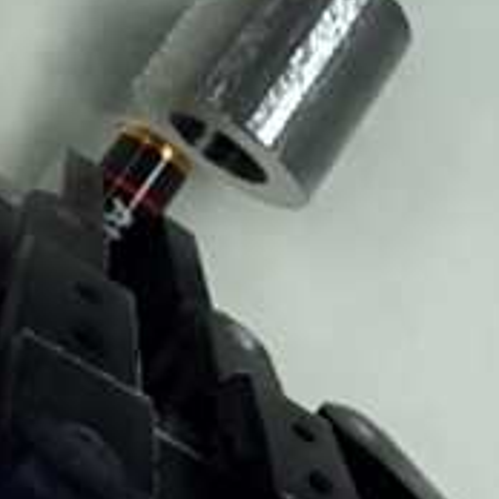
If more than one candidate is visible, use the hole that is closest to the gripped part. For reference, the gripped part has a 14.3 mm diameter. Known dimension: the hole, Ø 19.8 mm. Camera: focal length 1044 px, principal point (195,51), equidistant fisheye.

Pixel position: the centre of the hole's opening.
(218,149)
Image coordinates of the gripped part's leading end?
(159,146)
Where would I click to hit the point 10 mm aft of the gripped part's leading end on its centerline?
(125,194)
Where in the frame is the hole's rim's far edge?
(208,160)
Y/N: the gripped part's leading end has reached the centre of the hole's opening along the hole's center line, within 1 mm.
No
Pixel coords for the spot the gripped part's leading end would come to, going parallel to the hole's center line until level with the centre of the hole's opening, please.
(174,125)
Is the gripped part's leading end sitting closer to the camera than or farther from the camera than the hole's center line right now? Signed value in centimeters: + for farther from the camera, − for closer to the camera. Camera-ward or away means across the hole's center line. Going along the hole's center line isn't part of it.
0.4
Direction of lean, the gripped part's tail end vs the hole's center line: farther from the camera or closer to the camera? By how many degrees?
0°
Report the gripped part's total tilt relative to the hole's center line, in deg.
1°
